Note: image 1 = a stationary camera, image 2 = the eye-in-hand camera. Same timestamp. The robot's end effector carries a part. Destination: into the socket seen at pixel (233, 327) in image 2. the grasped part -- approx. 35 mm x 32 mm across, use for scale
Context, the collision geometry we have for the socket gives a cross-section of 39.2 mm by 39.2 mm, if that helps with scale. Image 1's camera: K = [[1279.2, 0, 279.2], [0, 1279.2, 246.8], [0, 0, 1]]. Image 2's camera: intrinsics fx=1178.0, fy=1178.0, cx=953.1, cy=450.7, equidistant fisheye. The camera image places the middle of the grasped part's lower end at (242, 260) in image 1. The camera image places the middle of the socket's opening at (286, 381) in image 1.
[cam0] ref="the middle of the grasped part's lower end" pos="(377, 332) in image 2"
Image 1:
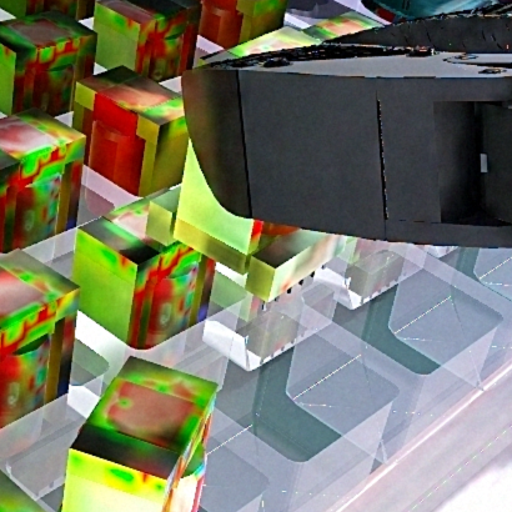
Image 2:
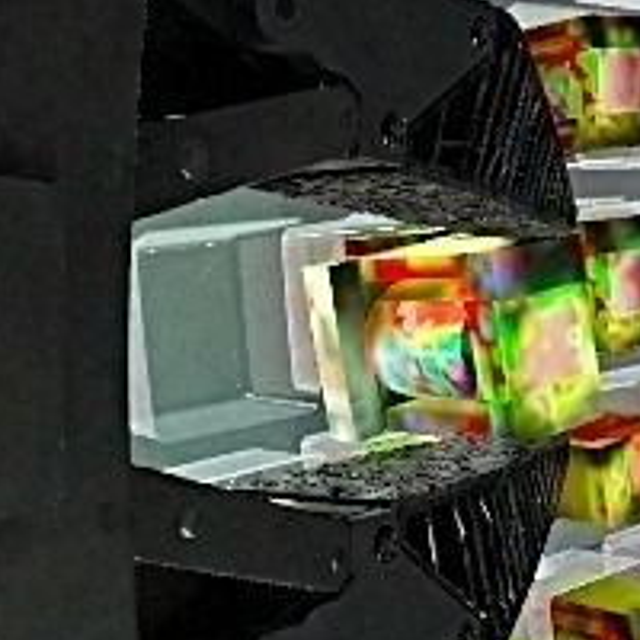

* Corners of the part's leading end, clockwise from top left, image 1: (157, 251), (222, 213), (326, 268), (264, 311)
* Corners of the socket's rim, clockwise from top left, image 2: (134, 234), (310, 217), (326, 412), (156, 449)
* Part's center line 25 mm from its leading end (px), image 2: (452, 334)
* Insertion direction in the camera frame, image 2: [-0.87, -0.08, 0.48]
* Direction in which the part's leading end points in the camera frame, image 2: [-0.88, -0.08, 0.48]
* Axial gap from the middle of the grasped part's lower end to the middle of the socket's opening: 21 mm
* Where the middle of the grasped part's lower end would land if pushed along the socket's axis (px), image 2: (325, 332)
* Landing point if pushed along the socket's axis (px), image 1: (228, 329)

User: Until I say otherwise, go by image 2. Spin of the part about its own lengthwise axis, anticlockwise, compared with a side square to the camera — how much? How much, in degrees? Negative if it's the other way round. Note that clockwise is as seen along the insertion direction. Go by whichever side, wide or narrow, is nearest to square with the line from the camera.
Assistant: 14

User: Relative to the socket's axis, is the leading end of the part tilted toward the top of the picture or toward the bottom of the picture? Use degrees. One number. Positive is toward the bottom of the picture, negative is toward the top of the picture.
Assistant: 0

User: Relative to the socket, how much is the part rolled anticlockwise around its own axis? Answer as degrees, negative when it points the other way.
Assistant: 5

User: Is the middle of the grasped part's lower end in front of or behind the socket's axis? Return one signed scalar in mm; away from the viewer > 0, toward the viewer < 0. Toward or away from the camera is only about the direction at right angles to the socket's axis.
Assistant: 22

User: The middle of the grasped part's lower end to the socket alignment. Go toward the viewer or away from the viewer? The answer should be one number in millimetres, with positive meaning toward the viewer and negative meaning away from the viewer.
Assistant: 22

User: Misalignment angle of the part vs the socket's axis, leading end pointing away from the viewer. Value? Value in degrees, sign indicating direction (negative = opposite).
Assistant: 0

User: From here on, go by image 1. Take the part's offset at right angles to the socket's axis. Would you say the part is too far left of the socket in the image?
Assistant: Yes

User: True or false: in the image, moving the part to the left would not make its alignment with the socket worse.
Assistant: False
